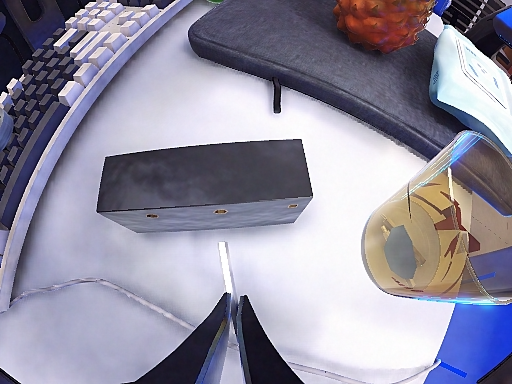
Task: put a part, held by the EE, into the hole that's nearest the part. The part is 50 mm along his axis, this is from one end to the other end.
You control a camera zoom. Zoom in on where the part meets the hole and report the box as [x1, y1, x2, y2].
[150, 190, 270, 310]
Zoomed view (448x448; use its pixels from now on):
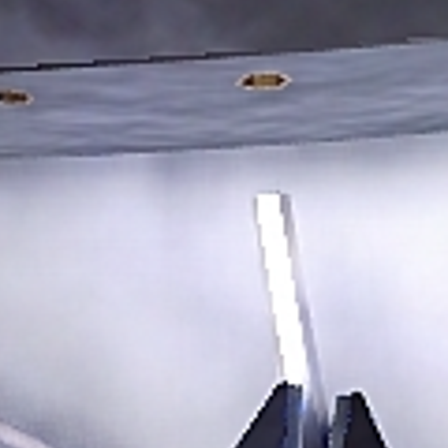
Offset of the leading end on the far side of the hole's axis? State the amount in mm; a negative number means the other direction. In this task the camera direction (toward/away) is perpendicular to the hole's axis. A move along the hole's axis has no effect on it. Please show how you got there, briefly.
Leading end at (269, 196), hole at (263, 81)
Gap along the axis ≈ 14.1 mm
Pushed straight in, it lands at (263, 94)
Its miss has a component of 13.4 px further from the camera
Scale that way ≈ 2.12 px/mm
Offset = 13.4 / 2.12 = 6.3 mm
Final answer: +6.3
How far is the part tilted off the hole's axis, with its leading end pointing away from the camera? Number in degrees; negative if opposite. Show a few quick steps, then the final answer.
If it were straight, the part would be seen about 81° from end-on
It's seen about 78° from end-on
Its back end leans 81 - 78 = 3° nearer to the camera, so its leading end points further from the camera
Final answer: +3
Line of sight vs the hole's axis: 73 degrees
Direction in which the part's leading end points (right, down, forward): [-0.19, -0.90, 0.39]
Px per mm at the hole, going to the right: 7.7
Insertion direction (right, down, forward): [-0.09, -0.93, 0.36]
